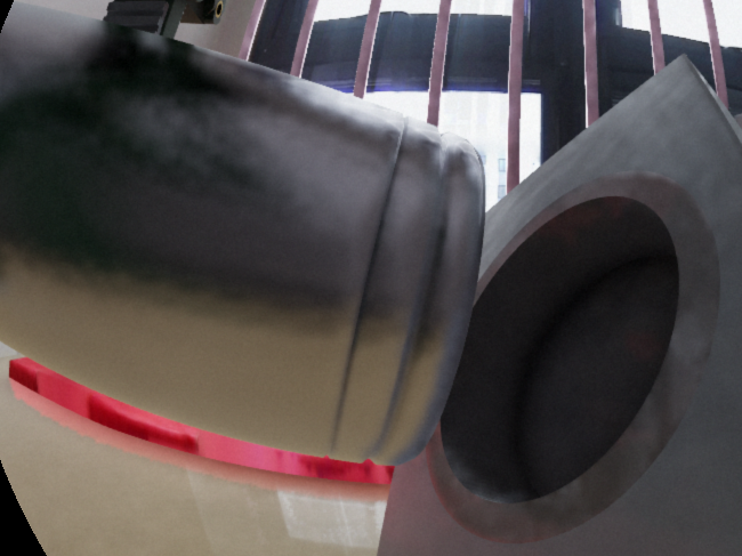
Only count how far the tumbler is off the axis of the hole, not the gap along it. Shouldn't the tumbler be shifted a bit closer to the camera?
Yes

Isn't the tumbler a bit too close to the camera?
No

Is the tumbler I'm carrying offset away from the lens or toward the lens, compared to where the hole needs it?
It's offset away from the lens.

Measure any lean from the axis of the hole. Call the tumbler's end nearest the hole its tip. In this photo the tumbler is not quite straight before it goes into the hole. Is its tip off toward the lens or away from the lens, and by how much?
Toward the lens, 2°

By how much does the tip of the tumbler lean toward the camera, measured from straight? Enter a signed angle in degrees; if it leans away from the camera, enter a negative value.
2°

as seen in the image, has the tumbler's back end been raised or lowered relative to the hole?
it's been lowered.

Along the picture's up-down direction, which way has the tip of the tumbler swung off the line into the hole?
Upward

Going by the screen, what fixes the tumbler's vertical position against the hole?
Bring it higher
